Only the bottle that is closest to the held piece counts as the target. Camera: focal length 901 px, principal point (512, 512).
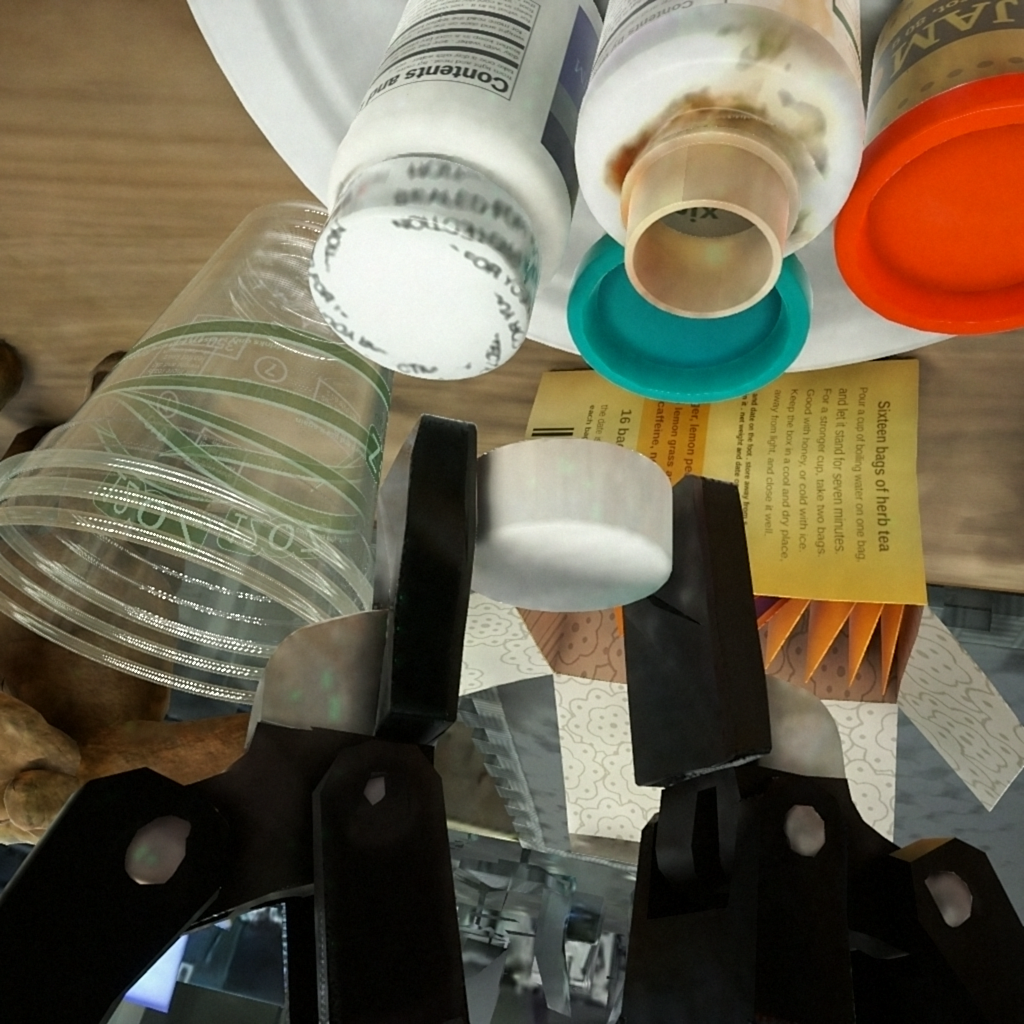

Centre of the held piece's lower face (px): (562, 492)
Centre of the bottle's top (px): (701, 264)
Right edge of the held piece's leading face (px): (670, 494)
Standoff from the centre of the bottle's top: 36 mm
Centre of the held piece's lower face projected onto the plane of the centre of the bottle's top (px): (604, 292)
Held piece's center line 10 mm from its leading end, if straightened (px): (548, 560)
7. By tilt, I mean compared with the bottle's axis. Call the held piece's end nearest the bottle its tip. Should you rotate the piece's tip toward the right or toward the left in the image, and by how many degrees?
Toward the right, 9°
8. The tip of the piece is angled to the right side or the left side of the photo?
It is angled to the left side.
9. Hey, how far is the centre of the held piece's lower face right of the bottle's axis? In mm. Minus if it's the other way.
-13
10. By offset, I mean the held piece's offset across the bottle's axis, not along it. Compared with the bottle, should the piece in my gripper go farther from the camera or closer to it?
It should go closer to the camera.
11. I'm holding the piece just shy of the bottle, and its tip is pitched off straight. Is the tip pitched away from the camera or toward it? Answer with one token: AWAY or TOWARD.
TOWARD
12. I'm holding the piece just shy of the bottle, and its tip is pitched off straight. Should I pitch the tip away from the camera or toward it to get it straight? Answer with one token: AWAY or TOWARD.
AWAY
